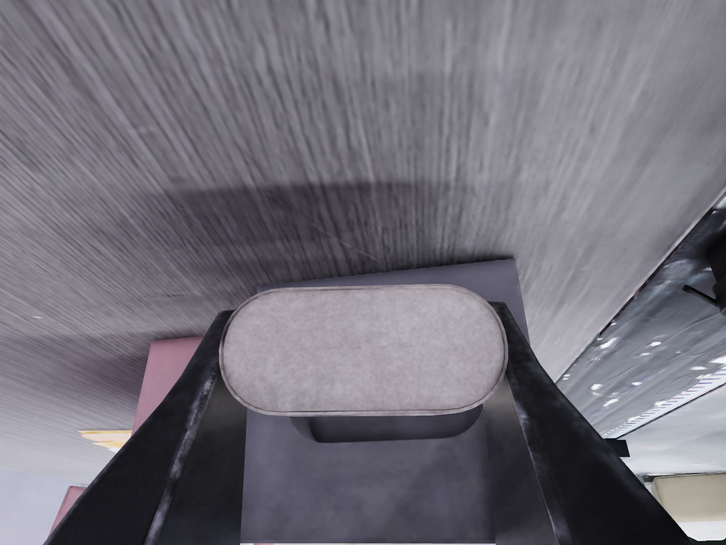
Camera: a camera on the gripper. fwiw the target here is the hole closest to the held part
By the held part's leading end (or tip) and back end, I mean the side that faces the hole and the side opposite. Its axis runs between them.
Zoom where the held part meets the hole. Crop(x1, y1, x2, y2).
crop(190, 180, 530, 520)
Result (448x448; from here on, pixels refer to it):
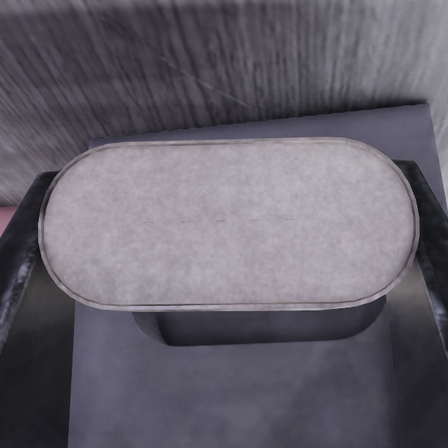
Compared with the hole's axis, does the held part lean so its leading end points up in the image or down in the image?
up
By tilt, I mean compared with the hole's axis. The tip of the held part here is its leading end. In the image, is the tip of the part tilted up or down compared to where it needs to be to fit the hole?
up
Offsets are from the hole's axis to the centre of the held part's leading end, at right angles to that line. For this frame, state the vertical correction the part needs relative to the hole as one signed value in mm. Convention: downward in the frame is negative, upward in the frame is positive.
-3 mm
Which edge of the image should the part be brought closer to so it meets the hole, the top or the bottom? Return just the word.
bottom
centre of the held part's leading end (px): (235, 244)
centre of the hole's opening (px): (253, 280)
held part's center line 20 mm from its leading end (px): (231, 235)
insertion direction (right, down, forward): [0.22, 0.47, 0.85]
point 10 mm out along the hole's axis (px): (246, 270)
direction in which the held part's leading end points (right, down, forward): [0.05, 0.29, 0.96]
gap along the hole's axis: 24 mm
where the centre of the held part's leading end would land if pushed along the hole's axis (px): (252, 270)
